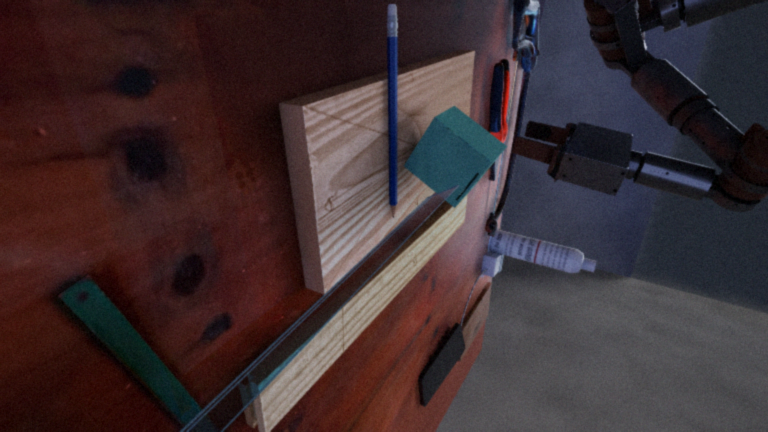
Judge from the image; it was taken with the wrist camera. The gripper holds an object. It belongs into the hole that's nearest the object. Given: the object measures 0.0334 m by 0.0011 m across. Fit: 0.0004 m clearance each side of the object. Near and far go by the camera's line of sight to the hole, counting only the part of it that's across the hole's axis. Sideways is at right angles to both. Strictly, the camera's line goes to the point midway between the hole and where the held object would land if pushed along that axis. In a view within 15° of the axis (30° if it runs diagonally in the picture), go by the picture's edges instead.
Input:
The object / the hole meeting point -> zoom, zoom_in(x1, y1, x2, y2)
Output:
zoom_in(350, 140, 490, 280)
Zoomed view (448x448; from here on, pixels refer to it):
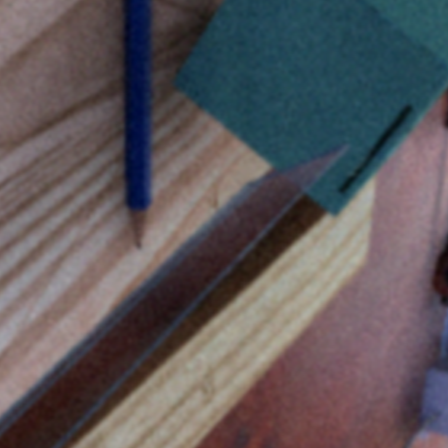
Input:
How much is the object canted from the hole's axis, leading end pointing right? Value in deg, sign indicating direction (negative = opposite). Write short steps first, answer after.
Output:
Leading end at [297, 164]
50 mm back along its center line: [214, 246]
If it were straight, that would be at [213, 244]
The difference has a component of 1.6 px right
At about 4.27 px/mm, that's 1.6 / 4.27 = 0.4 mm
Its back end leans asin(0.4 / 50) = 0° that way
=> 0
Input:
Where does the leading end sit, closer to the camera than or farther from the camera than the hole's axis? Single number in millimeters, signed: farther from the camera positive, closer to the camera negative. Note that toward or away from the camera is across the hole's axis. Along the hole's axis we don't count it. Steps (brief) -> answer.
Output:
Leading end at [297, 164], hole at [374, 150]
Gap along the axis ≈ 17.9 mm
Pushed straight in, it lands at [322, 140]
Its miss has a component of 28.3 px farther from the camera
Scale that way ≈ 3.22 px/mm
Offset = 28.3 / 3.22 = 8.8 mm
=> 8.8
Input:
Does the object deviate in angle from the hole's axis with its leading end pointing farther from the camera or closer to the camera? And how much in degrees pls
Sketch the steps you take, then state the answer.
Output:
Leading end at [297, 164]
50 mm back along its center line: [214, 246]
If it were straight, that would be at [213, 244]
The difference has a component of 1.1 px farther from the camera
At about 3.38 px/mm, that's 1.1 / 3.38 = 0.3 mm
Its back end leans asin(0.3 / 50) = 0° that way
=> 0°
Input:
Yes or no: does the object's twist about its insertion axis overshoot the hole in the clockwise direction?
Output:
Yes
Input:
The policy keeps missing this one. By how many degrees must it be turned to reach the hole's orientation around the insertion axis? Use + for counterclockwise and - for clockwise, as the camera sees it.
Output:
26°
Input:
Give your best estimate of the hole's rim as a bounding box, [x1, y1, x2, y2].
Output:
[337, 103, 413, 194]
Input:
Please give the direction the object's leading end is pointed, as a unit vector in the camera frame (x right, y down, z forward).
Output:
[0.50, -0.43, 0.75]
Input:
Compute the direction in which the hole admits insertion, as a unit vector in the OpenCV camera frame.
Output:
[0.50, -0.42, 0.75]
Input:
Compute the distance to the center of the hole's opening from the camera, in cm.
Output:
34.7 cm
